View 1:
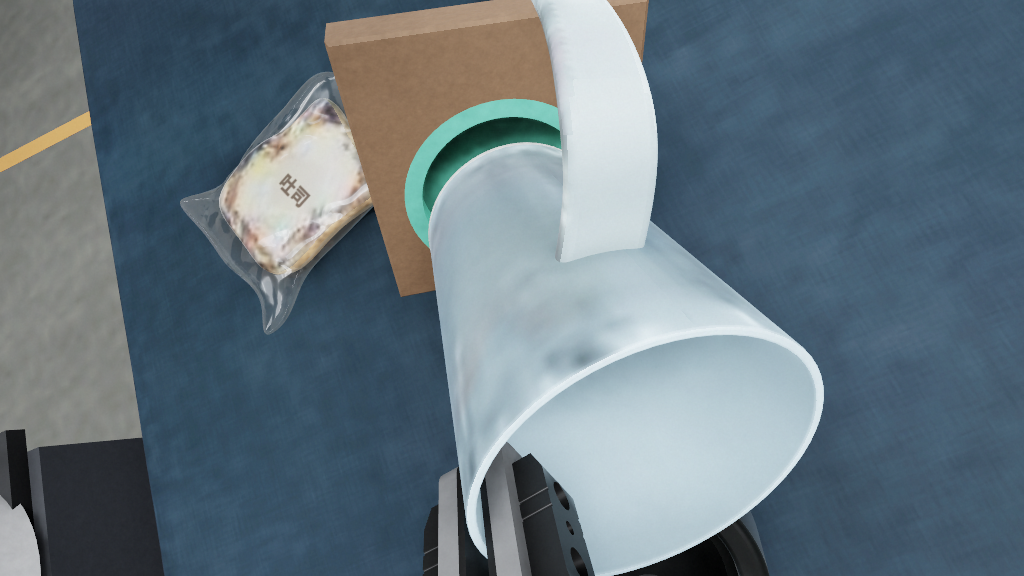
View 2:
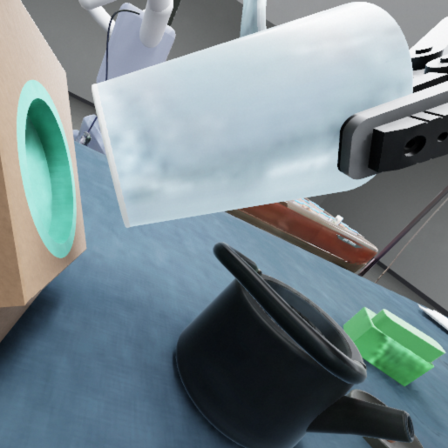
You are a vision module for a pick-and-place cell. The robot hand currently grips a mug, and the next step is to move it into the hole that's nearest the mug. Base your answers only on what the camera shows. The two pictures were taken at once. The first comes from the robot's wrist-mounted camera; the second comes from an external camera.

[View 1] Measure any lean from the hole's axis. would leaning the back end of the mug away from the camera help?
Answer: yes
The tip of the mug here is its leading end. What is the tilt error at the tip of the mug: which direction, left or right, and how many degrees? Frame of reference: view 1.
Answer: Left, 5°
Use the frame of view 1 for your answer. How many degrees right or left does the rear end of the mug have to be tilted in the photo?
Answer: 5° left.
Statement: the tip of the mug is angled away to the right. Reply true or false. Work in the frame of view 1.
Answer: false
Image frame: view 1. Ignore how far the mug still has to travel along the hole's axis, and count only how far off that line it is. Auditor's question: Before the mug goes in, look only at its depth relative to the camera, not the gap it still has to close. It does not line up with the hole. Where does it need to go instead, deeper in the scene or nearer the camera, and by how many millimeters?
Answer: Deeper in the scene, 3.9 mm
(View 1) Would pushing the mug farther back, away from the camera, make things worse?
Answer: No
